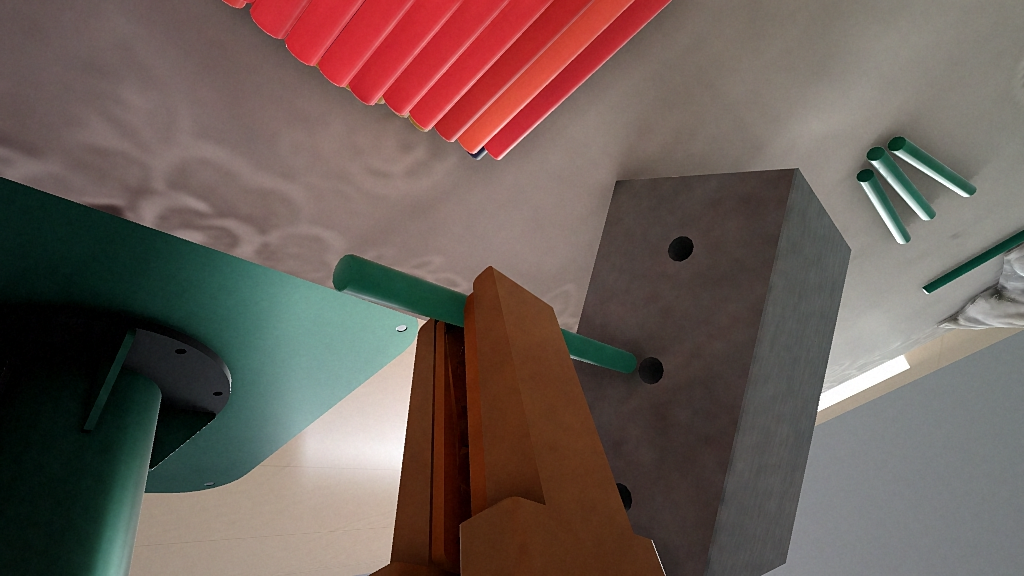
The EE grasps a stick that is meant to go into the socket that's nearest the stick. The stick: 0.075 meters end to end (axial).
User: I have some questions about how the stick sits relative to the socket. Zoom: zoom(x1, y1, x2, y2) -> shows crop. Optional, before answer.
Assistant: zoom(550, 270, 720, 440)
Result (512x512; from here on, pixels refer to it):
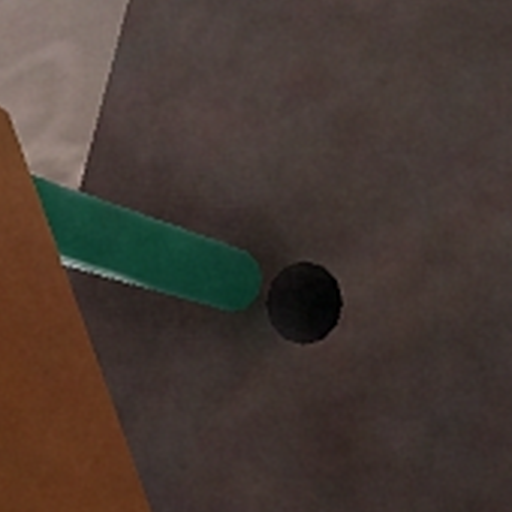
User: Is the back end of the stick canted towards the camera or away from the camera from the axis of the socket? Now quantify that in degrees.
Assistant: towards, 4 degrees
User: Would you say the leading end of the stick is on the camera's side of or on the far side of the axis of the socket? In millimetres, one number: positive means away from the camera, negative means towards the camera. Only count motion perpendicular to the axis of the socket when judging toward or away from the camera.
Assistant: 5.9
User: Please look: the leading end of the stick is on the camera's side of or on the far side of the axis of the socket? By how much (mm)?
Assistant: far side, 5.9 mm
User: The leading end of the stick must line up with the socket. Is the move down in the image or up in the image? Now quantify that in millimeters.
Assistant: down, 0.3 mm
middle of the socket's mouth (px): x=303, y=302
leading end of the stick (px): x=234, y=280
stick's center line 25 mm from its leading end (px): x=59, y=224
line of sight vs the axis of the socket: 29 degrees
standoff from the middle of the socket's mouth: 0.6 mm
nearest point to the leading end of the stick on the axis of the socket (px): x=299, y=301
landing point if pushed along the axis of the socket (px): x=238, y=281
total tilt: 4 degrees
